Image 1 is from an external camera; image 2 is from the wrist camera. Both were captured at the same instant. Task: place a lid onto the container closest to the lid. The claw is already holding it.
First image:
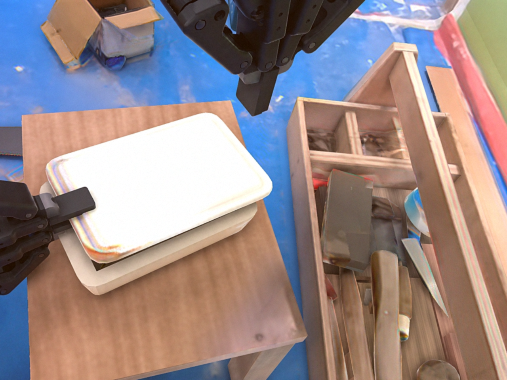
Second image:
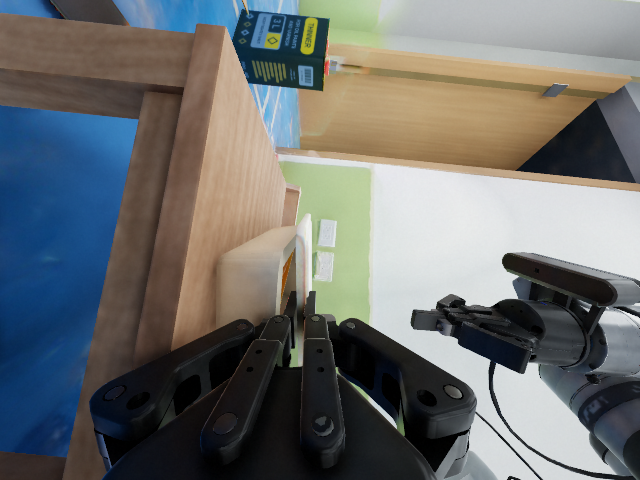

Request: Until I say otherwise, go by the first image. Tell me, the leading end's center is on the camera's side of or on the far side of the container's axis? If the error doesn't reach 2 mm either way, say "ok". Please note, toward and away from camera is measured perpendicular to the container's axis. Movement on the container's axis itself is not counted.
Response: far side
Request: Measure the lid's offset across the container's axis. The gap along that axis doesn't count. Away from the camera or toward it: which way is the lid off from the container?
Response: away
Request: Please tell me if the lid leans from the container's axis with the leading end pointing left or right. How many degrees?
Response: 1° right
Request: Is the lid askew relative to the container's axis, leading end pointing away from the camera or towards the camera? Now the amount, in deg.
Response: 6° towards
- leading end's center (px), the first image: [162, 179]
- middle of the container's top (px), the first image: [152, 198]
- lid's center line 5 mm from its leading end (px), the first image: [162, 175]
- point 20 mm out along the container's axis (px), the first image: [152, 186]
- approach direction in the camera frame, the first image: [-0.18, 0.56, 0.81]
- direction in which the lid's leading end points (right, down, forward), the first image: [-0.16, 0.64, 0.75]
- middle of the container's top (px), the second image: [293, 287]
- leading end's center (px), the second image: [303, 273]
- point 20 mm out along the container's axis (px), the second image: [312, 289]
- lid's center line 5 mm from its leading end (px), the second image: [308, 273]
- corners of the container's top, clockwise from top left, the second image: [304, 223], [298, 299], [268, 420], [279, 253]
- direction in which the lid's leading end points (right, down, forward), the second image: [-1.00, 0.00, -0.03]
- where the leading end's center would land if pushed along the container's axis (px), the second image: [295, 272]
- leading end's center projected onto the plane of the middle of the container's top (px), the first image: [162, 184]
